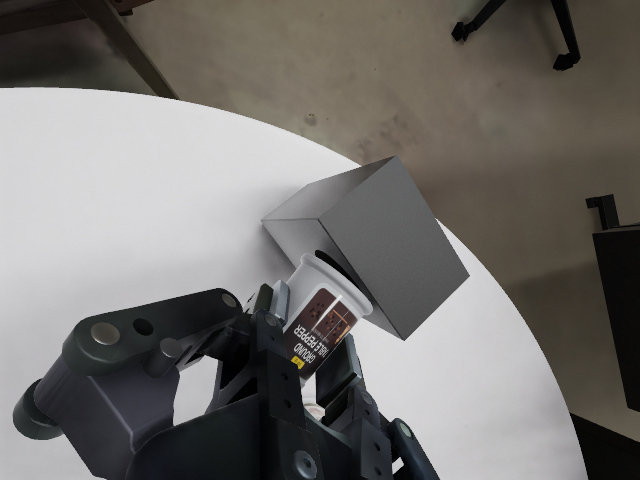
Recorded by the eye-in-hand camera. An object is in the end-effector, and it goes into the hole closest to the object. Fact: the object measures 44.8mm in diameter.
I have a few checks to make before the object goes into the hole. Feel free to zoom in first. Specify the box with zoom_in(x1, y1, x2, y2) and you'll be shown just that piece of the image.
zoom_in(220, 170, 410, 360)
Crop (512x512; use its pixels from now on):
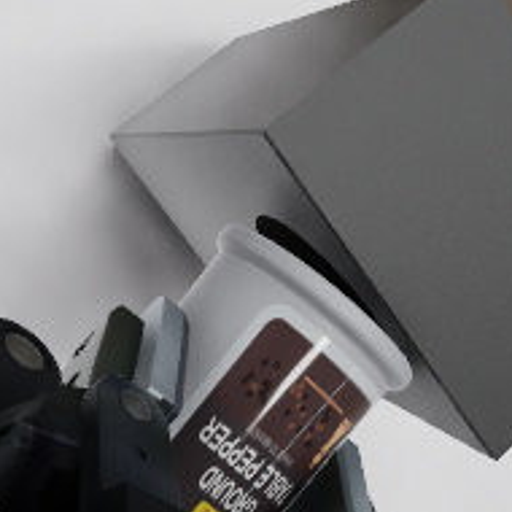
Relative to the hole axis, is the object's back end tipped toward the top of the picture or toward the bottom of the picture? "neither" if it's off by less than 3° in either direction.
Down
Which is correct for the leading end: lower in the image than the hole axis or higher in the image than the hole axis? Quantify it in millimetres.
Higher, 1.2 mm
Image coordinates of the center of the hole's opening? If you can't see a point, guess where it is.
(327, 300)
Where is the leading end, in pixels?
(319, 299)
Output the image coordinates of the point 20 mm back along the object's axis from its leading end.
(250, 382)
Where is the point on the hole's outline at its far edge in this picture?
(311, 314)
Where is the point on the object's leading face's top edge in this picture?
(229, 222)
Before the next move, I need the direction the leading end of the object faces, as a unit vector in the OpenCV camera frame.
[0.64, -0.74, 0.21]
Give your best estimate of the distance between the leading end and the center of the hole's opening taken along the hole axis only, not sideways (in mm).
4.8 mm
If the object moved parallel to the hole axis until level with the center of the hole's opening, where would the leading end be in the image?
(338, 283)
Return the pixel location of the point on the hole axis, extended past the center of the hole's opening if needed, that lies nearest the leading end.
(310, 315)
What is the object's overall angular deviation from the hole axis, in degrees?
10°
